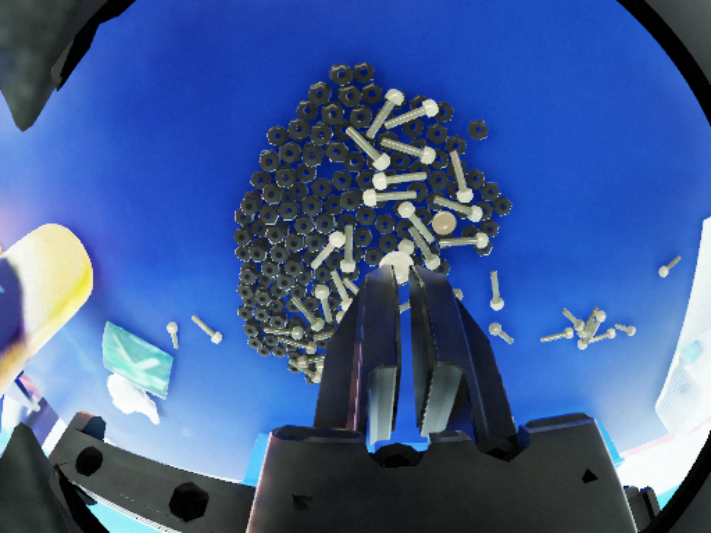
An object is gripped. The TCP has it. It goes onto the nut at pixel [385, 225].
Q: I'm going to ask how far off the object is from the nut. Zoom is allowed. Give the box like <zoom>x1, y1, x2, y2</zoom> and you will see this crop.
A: <zoom>310, 180, 450, 320</zoom>
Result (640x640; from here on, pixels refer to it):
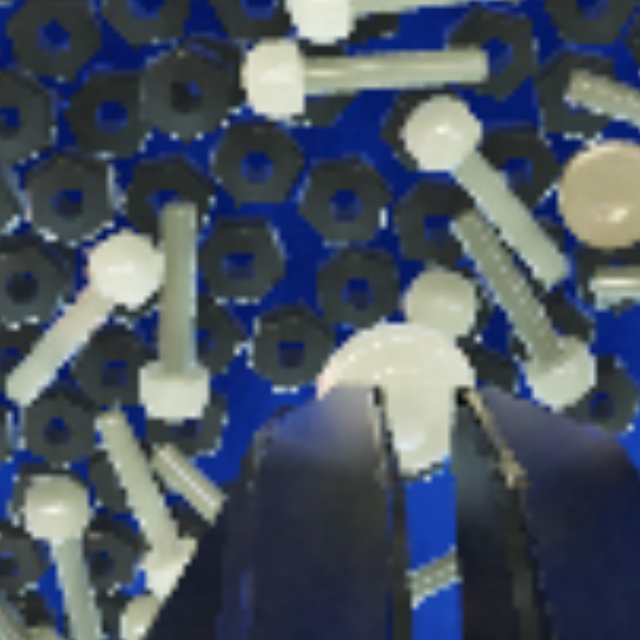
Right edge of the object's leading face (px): (474, 384)
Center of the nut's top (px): (345, 206)
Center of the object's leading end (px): (397, 394)
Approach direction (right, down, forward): [0.04, -0.47, 0.88]
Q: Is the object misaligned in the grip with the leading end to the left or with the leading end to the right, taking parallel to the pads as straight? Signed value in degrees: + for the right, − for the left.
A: -1
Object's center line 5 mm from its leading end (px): (401, 426)
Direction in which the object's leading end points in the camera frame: [0.05, -0.46, 0.89]
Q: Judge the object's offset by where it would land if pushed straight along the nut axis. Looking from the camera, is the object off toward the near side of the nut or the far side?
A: Far side
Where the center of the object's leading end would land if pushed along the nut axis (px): (375, 255)
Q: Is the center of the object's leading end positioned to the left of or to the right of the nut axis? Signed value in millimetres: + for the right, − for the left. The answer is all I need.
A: 2.1
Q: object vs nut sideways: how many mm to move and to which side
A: 2.1 mm, left
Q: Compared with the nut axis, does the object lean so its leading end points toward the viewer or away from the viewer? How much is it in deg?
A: 1 deg away
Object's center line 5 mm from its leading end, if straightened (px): (402, 427)
